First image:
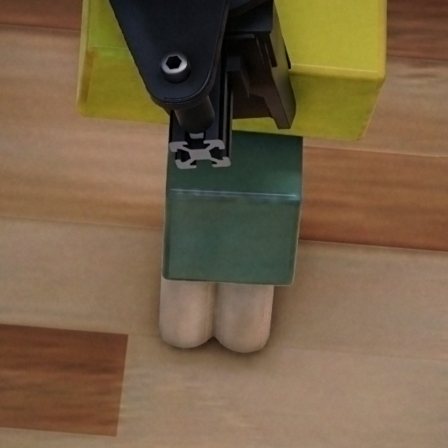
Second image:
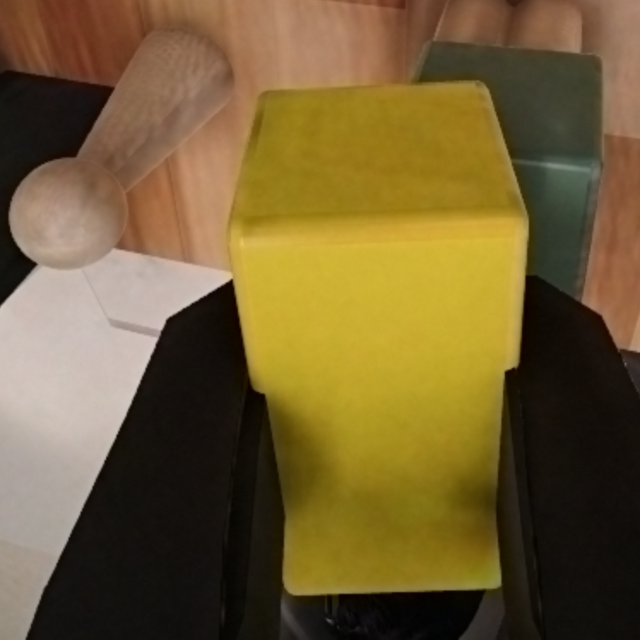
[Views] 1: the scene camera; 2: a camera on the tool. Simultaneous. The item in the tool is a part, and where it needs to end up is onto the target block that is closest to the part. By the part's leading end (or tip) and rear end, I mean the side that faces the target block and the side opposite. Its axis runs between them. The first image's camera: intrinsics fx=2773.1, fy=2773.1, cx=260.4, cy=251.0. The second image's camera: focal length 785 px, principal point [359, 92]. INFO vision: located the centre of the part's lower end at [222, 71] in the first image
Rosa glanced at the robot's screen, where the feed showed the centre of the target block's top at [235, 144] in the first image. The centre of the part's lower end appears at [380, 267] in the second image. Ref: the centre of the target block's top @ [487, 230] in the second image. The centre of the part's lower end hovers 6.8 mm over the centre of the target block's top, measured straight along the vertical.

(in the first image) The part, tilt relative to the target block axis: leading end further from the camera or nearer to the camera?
Further

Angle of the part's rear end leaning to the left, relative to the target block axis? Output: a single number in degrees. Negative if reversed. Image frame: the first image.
-5

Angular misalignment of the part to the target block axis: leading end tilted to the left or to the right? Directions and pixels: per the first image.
Left

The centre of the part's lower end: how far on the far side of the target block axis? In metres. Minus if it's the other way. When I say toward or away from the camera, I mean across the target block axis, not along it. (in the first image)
0.014

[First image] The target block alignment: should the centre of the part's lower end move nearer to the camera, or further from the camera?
Nearer

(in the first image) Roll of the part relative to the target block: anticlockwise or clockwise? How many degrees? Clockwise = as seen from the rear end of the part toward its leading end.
1° anticlockwise

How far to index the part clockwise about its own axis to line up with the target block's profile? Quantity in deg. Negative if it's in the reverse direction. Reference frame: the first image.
1
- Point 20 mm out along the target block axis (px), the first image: [240, 78]
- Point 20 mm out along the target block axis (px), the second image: [467, 342]
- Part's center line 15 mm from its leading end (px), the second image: [383, 347]
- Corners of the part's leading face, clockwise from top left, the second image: [255, 85], [486, 74], [476, 408], [298, 415]
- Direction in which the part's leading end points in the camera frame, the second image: [0.00, -0.48, 0.88]
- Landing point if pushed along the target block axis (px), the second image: [390, 234]
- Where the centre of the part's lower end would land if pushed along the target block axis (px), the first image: [220, 93]

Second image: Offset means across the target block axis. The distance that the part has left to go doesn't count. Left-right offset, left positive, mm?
13 mm

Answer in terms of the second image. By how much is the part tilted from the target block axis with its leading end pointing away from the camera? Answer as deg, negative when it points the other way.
7
